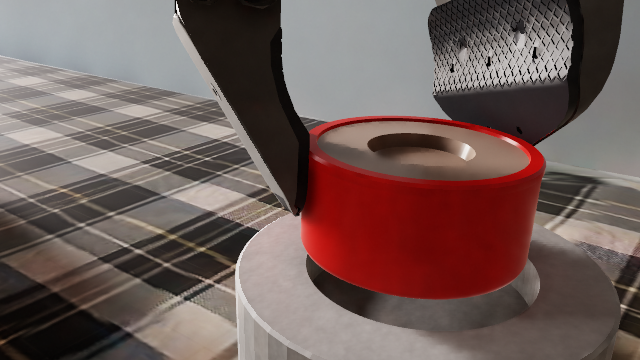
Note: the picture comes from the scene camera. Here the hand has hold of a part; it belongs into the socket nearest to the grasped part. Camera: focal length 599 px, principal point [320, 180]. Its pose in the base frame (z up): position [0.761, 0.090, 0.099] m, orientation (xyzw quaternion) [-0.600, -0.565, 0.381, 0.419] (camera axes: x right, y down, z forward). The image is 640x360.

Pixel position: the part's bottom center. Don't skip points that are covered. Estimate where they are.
[410, 244]

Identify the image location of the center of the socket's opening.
[419, 263]

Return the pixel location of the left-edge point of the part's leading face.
[303, 231]

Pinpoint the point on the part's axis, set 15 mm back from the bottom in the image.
[416, 184]

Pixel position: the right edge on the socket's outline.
[538, 275]

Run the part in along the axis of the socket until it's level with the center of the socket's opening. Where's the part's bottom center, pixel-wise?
[409, 256]

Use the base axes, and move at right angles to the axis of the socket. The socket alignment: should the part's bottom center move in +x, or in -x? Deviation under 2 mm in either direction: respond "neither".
+x

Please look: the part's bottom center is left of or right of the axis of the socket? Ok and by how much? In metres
0.002 m left

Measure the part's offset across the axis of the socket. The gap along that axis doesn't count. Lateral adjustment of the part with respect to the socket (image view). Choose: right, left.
Right

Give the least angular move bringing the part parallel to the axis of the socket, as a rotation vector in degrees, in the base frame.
[2, 1, 0]

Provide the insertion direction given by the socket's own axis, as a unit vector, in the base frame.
[0.00, 0.00, -1.00]

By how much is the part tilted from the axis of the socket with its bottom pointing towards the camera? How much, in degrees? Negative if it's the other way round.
1

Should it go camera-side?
Yes.

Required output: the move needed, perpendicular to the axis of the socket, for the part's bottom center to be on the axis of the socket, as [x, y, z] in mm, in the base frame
[3.6, 1.6, 0.0]
